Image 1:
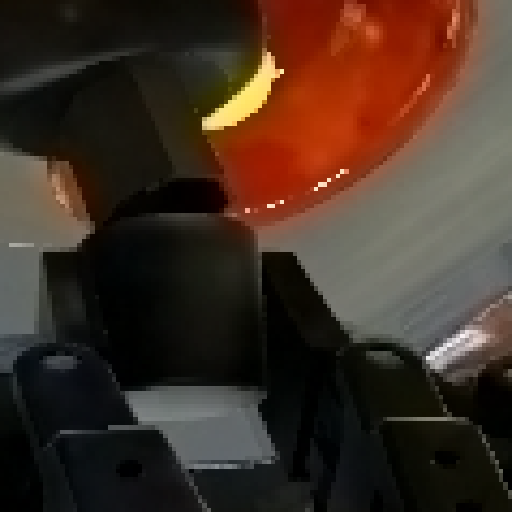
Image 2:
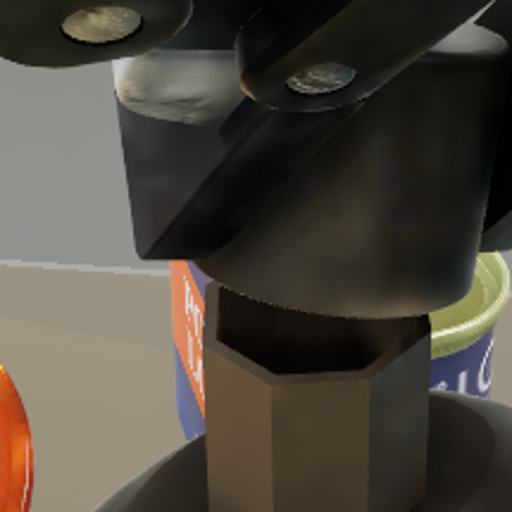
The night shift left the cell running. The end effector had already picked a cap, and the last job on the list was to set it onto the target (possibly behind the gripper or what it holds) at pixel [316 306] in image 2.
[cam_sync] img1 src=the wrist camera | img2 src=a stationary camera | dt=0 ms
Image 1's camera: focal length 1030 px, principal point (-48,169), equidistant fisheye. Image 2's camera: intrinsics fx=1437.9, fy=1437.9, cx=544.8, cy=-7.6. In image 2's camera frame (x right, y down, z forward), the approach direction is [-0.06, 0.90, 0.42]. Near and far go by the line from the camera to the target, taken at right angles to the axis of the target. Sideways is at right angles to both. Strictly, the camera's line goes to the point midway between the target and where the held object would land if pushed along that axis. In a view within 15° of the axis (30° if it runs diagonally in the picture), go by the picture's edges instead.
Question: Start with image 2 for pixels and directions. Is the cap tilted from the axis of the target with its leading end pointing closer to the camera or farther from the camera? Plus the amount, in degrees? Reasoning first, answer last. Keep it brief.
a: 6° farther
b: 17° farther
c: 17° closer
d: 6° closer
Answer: If it were straight, the cap would be seen about 54° from end-on
It's seen about 71° from end-on
Its tail end leans 71 - 54 = 17° farther from the camera, so its leading end points closer to the camera
Final answer: c
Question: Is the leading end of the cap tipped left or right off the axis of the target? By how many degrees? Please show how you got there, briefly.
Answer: Leading end at (331,264)
10 mm back along its center line: (346,173)
If it were straight, that would be at (331,183)
The difference has a component of 15.5 px right
At about 9.76 px/mm, that's 15.5 / 9.76 = 1.6 mm
Its tail end leans asin(1.6 / 10) = 9° that way, so its leading end points left
Final answer: left, 9°
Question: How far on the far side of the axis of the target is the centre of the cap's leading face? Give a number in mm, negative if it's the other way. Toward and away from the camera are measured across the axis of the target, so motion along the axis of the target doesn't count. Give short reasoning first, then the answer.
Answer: Image 2: leading end at (331,264), target at (316,306)
Image 1: leading end at (168,245), target at (168,218)
Let g be the gap along the axis, d the offset away from image 2's camera, and s the offset to the right in image 2
s ≈ 1.6 mm
In image 2 it looks 4.3 mm out along the axis: 0.79 g + 0.61 d = 4.3
In image 1 it looks -1.7 mm across the axis (right is positive): -0.67 d - 0.75 s = -1.7
Solving: g = 4.9 mm, d = 0.7 mm
Final answer: 0.7
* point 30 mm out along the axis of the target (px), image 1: (231,377)
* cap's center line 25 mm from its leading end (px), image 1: (174,396)
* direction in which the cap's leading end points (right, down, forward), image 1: [0.03, -0.91, 0.41]
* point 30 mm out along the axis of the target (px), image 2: (314,57)
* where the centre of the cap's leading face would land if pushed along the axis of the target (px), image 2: (331,302)
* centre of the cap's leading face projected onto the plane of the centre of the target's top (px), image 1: (158,220)
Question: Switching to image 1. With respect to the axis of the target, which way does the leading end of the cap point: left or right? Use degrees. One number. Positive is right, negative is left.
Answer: 18
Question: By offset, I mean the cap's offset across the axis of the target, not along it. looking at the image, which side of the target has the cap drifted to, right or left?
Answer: left
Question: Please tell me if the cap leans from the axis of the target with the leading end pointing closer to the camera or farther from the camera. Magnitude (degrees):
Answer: closer, 7°
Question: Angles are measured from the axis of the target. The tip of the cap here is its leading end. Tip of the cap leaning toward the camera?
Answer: Yes
